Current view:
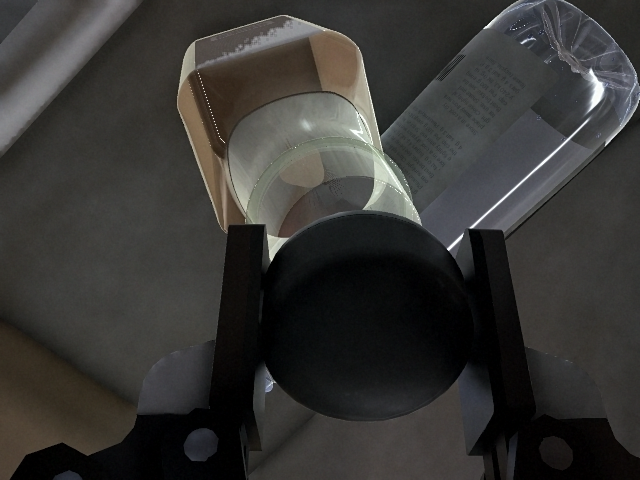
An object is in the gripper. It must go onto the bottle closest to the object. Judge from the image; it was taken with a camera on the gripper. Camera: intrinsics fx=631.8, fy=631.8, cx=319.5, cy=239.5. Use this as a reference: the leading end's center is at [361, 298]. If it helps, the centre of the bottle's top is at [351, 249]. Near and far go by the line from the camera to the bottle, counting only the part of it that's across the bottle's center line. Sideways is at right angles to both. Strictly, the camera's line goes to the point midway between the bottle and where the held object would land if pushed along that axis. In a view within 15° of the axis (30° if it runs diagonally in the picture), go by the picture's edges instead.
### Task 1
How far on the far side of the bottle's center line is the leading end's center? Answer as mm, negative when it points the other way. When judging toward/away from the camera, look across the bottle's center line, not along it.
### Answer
7.9
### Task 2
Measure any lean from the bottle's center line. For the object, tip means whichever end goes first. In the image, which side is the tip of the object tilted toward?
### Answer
Right
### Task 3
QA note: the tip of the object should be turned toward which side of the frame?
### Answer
Left
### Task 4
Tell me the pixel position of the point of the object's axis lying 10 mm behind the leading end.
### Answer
[364, 327]
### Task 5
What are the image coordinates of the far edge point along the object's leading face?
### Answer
[400, 369]
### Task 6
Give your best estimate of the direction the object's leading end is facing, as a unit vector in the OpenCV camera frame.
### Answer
[0.00, -0.46, 0.89]
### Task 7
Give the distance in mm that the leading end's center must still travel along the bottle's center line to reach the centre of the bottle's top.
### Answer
5.3 mm
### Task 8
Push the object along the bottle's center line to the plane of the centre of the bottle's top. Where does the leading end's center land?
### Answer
[355, 286]
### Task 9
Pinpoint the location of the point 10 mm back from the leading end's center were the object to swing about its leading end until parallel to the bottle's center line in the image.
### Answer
[374, 323]
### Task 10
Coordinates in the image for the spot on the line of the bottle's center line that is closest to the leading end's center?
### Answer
[357, 260]
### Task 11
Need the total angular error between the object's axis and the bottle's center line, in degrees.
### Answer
11
